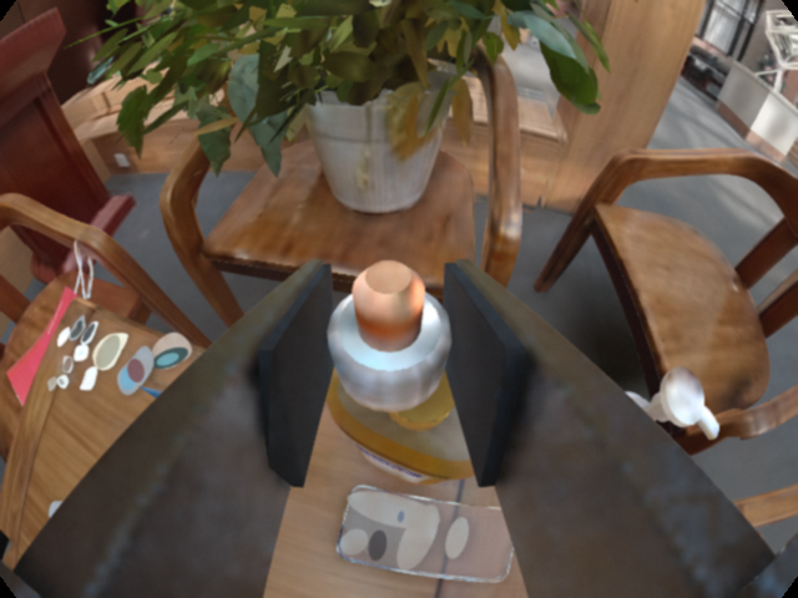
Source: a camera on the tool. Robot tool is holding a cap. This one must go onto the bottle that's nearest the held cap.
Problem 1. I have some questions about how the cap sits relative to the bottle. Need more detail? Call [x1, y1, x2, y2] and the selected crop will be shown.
[270, 250, 510, 490]
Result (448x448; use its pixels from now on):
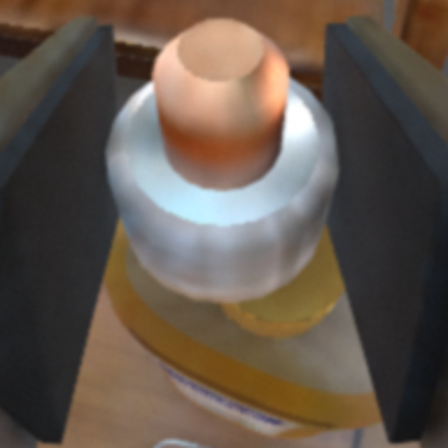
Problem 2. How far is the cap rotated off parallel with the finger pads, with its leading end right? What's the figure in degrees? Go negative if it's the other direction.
+1
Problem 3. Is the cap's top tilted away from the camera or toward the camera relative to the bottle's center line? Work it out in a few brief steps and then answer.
If it were straight, the cap would be seen about 22° from end-on
It's seen about 28° from end-on
Its top leans 28 - 22 = 6° away from the camera, so its leading end points toward the camera
Answer: away
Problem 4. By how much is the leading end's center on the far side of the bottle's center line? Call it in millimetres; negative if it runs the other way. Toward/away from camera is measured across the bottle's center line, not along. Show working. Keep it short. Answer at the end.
Leading end at [224, 209], bottle at [283, 252]
Gap along the axis ≈ 14.5 mm
Pushed straight on, it lands at [225, 239]
Its miss has a component of 7.3 px away from the camera
Scale that way ≈ 5.39 px/mm
Offset = 7.3 / 5.39 = 1.4 mm
Answer: +1.4
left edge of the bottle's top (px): [211, 245]
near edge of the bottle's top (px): [276, 322]
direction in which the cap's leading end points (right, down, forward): [-0.01, 0.63, 0.78]
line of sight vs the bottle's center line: 18°
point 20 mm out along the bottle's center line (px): [293, 210]
